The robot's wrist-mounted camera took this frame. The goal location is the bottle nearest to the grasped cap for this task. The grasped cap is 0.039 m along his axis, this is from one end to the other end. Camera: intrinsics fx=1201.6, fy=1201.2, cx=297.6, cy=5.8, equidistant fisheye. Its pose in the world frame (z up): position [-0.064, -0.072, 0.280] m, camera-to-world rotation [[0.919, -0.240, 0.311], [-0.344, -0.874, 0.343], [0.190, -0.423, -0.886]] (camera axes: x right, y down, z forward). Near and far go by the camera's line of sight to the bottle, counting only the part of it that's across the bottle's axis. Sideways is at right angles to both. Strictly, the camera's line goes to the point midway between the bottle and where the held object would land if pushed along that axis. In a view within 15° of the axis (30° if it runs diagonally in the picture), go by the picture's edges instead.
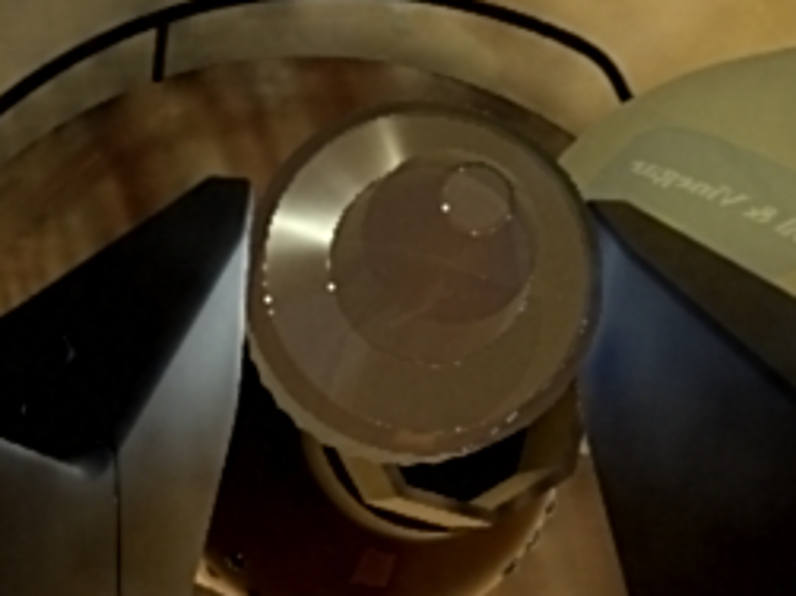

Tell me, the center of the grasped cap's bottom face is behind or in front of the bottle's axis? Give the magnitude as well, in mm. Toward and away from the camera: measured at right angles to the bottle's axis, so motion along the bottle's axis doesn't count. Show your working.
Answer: Leading end at (404, 304), bottle at (477, 396)
Gap along the axis ≈ 2.8 mm
Pushed straight on, it lands at (396, 310)
Its miss has a component of 30.8 px toward the viewer
Scale that way ≈ 9.85 px/mm
Offset = 30.8 / 9.85 = 3.1 mm
Final answer: in front, 3.1 mm
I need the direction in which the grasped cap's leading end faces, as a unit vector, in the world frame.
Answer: [0.16, -0.03, -0.99]
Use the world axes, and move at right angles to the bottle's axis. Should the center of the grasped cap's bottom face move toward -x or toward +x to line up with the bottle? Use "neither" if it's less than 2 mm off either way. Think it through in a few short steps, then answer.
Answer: Move toward the bottom of the picture ≈ 11.1 mm, along [0.12, -0.99, 0.00]
Move away from the viewer ≈ 3.1 mm, along [0.99, 0.12, 0.00]
x: 11.1 × 0.12 + 3.1 × 0.99 = 4.4 mm
Final answer: +x
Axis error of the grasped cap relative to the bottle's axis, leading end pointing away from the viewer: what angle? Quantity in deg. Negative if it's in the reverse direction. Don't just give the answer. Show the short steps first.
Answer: If it were straight, the grasped cap would be seen about 20° from end-on
It's seen about 12° from end-on
Its back end leans 20 - 12 = 8° toward the viewer, so its leading end points away from the viewer
Final answer: 8
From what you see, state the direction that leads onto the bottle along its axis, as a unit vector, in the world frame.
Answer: [0.00, 0.00, -1.00]
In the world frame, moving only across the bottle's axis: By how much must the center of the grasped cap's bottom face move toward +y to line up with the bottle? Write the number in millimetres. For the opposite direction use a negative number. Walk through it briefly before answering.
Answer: Move toward the bottom of the picture ≈ 11.1 mm, along [0.12, -0.99, 0.00]
Move away from the viewer ≈ 3.1 mm, along [0.99, 0.12, 0.00]
y: 11.1 × -0.99 + 3.1 × 0.12 = -10.6 mm
Final answer: -10.6
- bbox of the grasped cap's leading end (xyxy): [242, 150, 563, 465]
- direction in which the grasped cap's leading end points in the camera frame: [-0.03, 0.41, 0.91]
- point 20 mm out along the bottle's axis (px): (558, 364)
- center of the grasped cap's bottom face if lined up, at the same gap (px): (487, 392)
